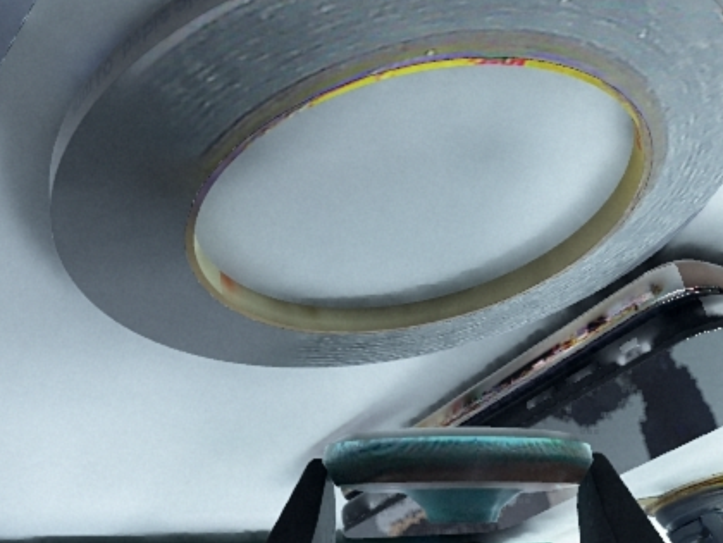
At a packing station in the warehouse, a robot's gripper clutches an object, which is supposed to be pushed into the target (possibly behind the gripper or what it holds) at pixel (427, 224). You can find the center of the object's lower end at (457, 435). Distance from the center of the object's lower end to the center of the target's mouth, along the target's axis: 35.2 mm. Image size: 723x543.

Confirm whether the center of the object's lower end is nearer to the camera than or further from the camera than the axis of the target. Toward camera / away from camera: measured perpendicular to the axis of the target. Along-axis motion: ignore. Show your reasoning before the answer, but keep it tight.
Leading end at (457, 435), target at (427, 224)
Gap along the axis ≈ 35.2 mm
Pushed straight in, it lands at (412, 254)
Its miss has a component of 25.9 px further from the camera
Scale that way ≈ 2.85 px/mm
Offset = 25.9 / 2.85 = 9.1 mm
=> further

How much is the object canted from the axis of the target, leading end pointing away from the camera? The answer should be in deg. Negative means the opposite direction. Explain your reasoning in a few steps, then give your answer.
If it were straight, the object would be seen about 72° from end-on
It's seen about 85° from end-on
Its tail end leans 85 - 72 = 13° further from the camera, so its leading end points nearer to the camera
=> -13

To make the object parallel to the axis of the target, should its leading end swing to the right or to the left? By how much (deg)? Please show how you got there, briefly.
Leading end at (457, 435)
10 mm back along its center line: (457, 498)
If it were straight, that would be at (472, 494)
The difference has a component of 15.2 px to the left
At about 6.25 px/mm, that's 15.2 / 6.25 = 2.4 mm
Its tail end leans asin(2.4 / 10) = 14° that way, so its leading end points to the right
=> 14° left
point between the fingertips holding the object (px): (457, 478)
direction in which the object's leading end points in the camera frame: [-0.01, -0.96, 0.28]
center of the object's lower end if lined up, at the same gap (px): (476, 410)
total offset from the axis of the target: 9.9 mm
